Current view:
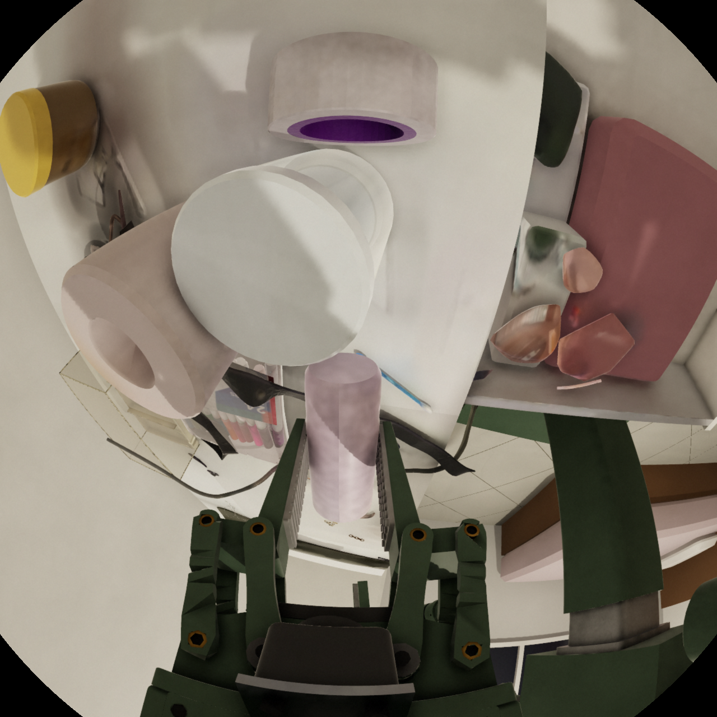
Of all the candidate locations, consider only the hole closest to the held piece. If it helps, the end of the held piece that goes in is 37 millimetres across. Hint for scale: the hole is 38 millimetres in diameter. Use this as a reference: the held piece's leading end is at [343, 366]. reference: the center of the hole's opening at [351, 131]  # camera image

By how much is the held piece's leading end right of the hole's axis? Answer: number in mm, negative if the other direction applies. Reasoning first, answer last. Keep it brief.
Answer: Leading end at [343, 366], hole at [351, 131]
Gap along the axis ≈ 101.1 mm
Pushed straight in, it lands at [349, 134]
Its miss has a component of 2.2 px left
Scale that way ≈ 2.68 px/mm
Offset = 2.2 / 2.68 = 0.8 mm
Final answer: -0.8
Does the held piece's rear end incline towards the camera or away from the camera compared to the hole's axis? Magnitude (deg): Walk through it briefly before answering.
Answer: Leading end at [343, 366]
50 mm back along its center line: [342, 448]
If it were straight, that would be at [342, 444]
The difference has a component of 4.1 px towards the camera
At about 1.26 px/mm, that's 4.1 / 1.26 = 3.3 mm
Its rear end leans asin(3.3 / 50) = 4° that way, so its leading end points away from the camera
Final answer: Towards, 4°
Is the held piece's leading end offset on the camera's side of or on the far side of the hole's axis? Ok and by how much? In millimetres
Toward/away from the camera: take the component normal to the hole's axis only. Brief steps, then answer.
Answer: Leading end at [343, 366], hole at [351, 131]
Gap along the axis ≈ 101.1 mm
Pushed straight in, it lands at [349, 134]
Its miss has a component of 2.2 px away from the camera
Scale that way ≈ 0.55 px/mm
Offset = 2.2 / 0.55 = 4.0 mm
Final answer: Far side, 4.0 mm
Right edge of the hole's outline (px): [403, 135]
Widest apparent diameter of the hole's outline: 104 px
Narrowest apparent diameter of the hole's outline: 22 px
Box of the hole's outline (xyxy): [299, 119, 403, 141]
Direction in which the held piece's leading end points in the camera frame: [0.04, -0.91, -0.42]
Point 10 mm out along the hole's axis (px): [350, 156]
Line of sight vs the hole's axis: 77°
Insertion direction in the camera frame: [0.04, -0.88, -0.48]
